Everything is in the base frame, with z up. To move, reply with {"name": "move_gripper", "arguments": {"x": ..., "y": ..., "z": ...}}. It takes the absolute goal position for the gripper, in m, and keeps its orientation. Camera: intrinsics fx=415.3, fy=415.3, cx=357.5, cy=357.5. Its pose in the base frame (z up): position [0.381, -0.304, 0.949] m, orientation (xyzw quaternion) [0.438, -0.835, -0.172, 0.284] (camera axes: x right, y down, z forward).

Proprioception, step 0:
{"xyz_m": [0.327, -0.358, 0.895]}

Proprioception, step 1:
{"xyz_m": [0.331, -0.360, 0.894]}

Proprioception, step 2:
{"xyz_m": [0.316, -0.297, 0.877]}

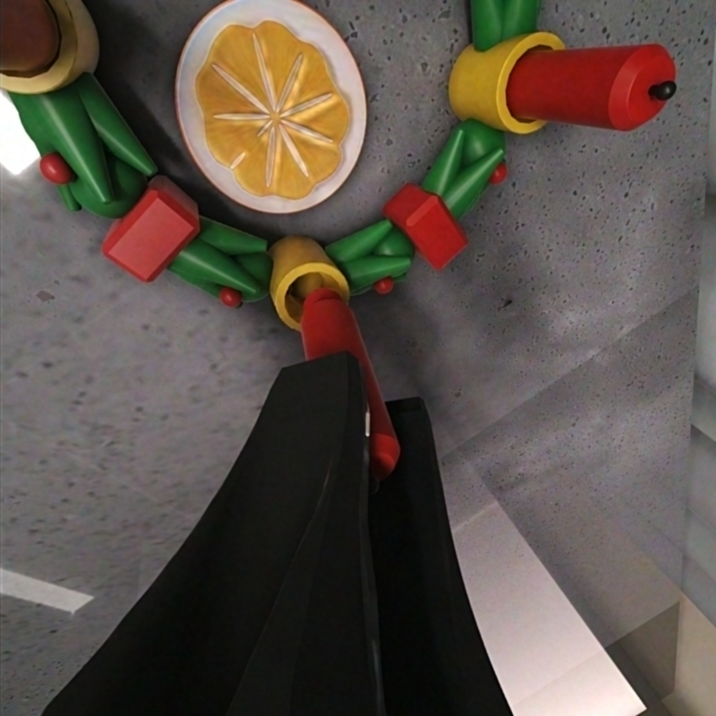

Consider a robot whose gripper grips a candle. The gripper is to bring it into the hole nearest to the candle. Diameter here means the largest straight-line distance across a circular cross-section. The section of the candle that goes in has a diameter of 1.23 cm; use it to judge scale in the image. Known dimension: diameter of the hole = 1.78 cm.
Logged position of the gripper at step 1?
[0.331, -0.360, 0.894]
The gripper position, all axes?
[0.316, -0.297, 0.877]
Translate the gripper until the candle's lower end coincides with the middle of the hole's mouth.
{"name": "move_gripper", "arguments": {"x": 0.317, "y": -0.295, "z": 0.873}}
